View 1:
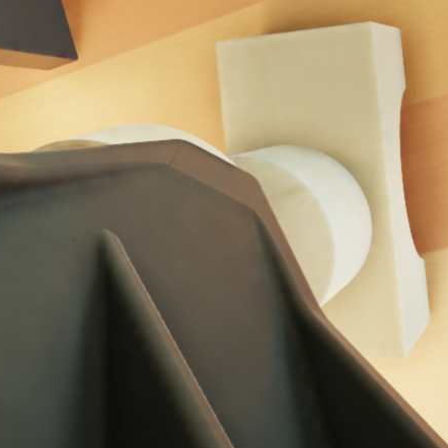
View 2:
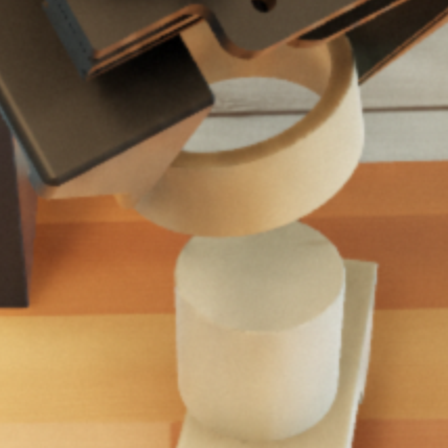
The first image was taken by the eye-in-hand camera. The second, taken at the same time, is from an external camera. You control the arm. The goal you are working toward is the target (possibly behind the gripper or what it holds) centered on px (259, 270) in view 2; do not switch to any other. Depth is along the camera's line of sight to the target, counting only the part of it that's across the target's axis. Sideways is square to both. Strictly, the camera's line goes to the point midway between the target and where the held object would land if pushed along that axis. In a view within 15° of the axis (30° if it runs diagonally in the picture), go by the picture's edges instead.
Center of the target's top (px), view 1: [242, 246]
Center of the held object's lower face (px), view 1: [153, 266]
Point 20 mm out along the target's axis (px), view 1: [197, 269]
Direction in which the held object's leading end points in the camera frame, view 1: [0.63, -0.11, 0.77]
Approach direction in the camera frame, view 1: [0.52, -0.03, 0.85]
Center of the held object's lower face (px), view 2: [237, 146]
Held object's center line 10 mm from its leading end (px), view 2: [227, 100]
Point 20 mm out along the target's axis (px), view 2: [261, 182]
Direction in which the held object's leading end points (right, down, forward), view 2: [0.21, 0.68, 0.70]
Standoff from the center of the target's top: 25.6 mm
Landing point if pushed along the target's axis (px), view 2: [236, 261]
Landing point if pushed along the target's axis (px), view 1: [216, 238]

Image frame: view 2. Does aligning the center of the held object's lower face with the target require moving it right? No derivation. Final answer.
Yes

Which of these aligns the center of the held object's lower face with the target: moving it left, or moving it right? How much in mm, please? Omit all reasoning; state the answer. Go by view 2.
Right, 3.8 mm

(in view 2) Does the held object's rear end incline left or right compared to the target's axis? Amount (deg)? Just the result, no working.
Left, 8.9°

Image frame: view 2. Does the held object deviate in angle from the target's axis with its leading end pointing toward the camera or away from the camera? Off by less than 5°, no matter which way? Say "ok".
ok

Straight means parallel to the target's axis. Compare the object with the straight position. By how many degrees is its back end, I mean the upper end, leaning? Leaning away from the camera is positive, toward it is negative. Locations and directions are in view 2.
-3.0°

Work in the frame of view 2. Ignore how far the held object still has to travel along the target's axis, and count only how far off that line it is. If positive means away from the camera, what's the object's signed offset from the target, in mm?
+2.1 mm

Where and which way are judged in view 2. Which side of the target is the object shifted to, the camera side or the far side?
The far side, 2.1 mm.

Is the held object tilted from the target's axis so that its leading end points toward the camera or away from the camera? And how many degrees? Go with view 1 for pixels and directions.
Toward, 9.3°

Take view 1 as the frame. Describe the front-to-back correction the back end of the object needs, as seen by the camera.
Leaning toward the camera

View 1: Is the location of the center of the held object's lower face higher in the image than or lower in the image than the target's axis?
Higher

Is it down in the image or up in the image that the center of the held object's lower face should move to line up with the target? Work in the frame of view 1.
Down
